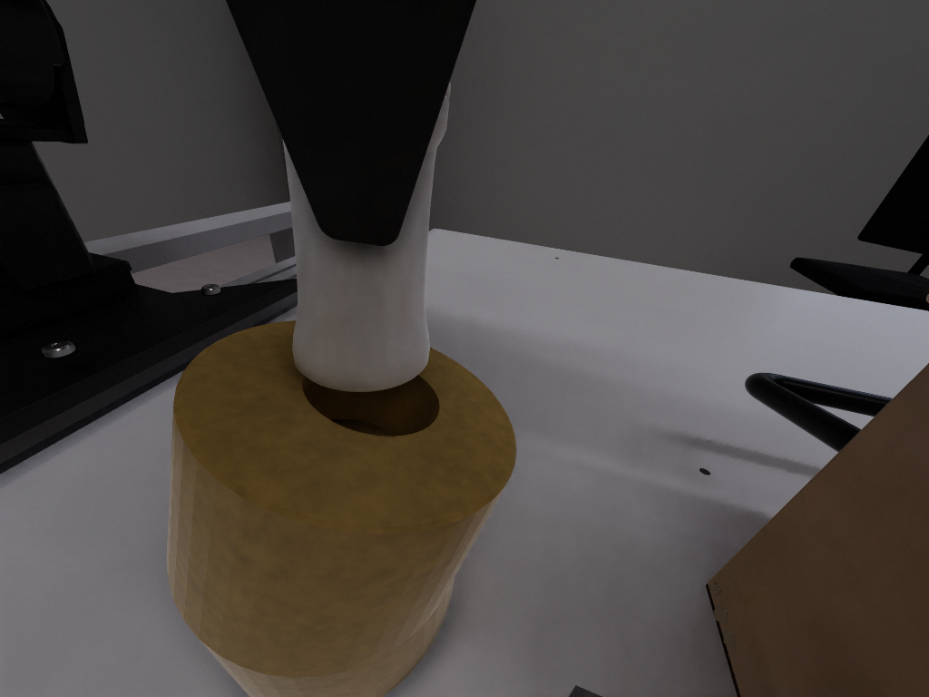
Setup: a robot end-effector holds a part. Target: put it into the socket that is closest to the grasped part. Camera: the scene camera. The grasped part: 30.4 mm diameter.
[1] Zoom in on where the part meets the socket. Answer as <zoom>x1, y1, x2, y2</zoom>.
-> <zoom>160, 180, 500, 520</zoom>
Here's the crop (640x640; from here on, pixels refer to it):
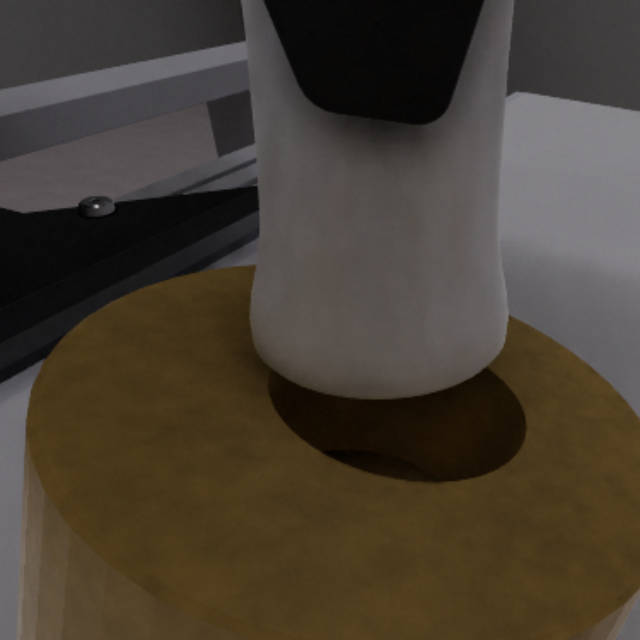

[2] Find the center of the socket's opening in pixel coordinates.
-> [406, 394]

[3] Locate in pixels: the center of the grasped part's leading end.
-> [386, 335]

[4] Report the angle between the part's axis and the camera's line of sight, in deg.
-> 60

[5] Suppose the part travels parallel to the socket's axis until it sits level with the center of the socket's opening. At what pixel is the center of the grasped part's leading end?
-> [379, 360]

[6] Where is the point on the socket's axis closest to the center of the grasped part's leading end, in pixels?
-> [414, 369]

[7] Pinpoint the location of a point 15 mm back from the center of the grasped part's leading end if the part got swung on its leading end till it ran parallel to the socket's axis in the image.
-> [416, 228]

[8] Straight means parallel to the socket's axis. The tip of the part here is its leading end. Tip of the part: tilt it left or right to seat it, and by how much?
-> Left by 14°

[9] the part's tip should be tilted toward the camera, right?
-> yes

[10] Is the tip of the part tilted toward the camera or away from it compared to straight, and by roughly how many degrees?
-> Away from the camera, 3°

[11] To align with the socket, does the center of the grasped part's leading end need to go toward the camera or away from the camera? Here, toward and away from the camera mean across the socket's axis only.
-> toward

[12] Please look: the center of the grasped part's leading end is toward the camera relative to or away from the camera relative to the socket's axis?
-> away
